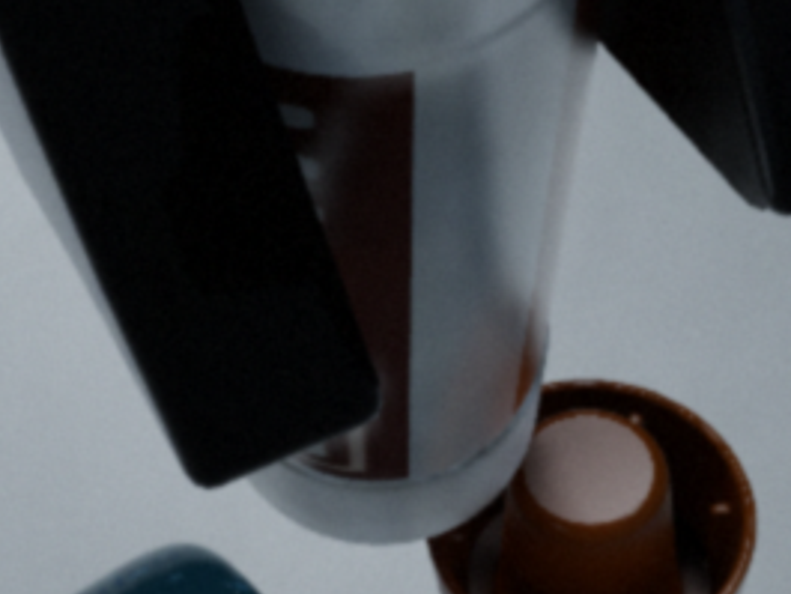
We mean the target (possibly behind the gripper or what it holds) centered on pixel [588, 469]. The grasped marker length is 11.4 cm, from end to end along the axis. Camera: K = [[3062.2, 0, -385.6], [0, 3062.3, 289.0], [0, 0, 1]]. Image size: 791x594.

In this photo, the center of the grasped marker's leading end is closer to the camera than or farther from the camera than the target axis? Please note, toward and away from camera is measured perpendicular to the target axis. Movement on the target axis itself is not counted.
Farther

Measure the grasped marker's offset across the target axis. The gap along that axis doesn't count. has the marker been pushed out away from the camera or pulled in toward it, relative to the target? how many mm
pushed out away from the camera, 3 mm

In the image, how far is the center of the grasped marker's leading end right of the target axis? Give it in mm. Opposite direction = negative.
-12

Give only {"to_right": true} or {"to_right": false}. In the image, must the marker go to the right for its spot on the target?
{"to_right": true}

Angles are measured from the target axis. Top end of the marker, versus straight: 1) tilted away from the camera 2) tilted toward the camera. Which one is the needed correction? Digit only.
1
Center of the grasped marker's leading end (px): (376, 395)
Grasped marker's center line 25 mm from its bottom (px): (372, 280)
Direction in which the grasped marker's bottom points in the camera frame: [0.24, 0.26, 0.93]
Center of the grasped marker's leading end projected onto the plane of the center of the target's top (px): (379, 427)
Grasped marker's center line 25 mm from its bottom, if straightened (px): (349, 149)
